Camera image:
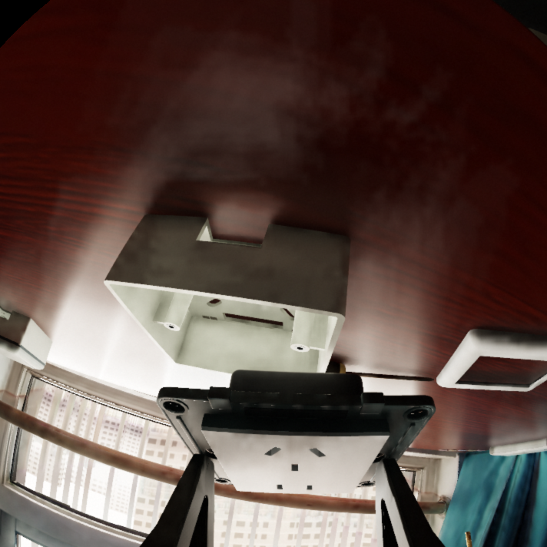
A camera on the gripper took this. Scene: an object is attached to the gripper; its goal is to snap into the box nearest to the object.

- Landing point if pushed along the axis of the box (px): [303, 359]
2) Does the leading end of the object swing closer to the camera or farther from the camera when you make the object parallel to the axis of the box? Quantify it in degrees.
Closer, 20°
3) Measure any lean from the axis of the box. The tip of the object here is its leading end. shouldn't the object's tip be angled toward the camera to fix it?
yes
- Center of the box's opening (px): [229, 347]
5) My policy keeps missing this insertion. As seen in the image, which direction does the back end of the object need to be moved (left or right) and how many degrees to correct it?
Left, 4 degrees
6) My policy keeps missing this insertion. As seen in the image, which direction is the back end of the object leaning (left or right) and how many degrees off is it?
Right, 4 degrees
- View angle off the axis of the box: 70°
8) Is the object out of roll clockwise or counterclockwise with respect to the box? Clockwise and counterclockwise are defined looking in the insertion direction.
Counterclockwise
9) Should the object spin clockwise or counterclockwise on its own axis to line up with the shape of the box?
Clockwise
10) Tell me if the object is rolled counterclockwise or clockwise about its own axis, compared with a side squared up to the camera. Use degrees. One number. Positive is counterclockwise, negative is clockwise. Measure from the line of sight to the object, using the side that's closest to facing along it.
0
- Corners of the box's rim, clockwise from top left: [107, 283], [338, 316], [315, 388], [175, 363]
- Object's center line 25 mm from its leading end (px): [294, 464]
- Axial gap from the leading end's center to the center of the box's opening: 21.2 mm
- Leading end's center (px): [295, 407]
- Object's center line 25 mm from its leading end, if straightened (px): [286, 467]
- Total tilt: 20°
